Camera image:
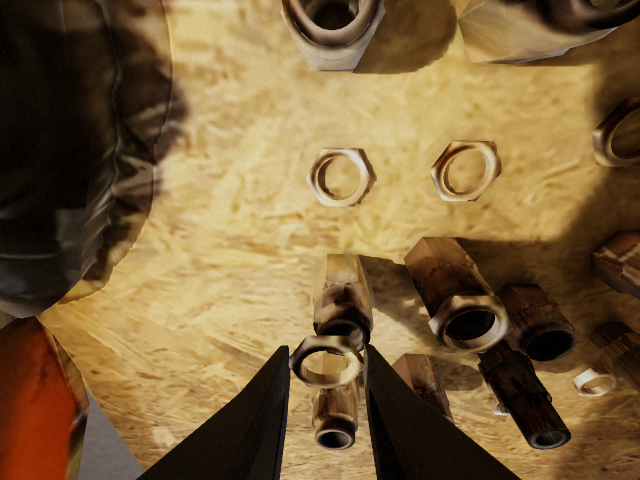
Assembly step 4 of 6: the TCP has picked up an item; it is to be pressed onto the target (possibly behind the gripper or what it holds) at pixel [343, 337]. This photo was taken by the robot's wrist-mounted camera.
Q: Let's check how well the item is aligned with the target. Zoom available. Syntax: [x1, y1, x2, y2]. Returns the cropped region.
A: [260, 290, 400, 430]
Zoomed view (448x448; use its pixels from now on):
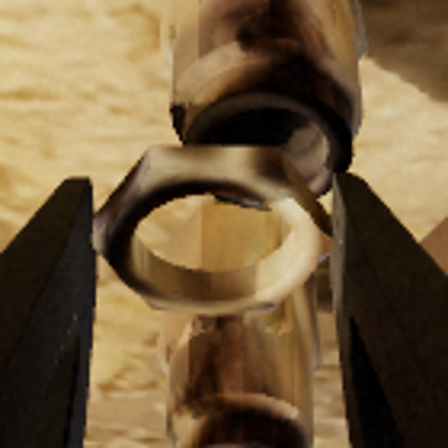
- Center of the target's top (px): (268, 151)
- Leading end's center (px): (213, 220)
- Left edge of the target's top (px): (182, 150)
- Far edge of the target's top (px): (267, 211)
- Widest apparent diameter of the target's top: 172 px
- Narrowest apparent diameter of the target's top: 123 px
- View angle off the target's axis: 47.0°
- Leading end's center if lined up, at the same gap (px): (270, 196)
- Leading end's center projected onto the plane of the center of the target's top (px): (214, 175)

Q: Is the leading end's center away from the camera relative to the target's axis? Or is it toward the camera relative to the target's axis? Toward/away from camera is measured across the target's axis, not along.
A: Away

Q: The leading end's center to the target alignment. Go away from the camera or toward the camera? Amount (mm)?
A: Toward, 4.2 mm
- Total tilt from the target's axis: 2.4°
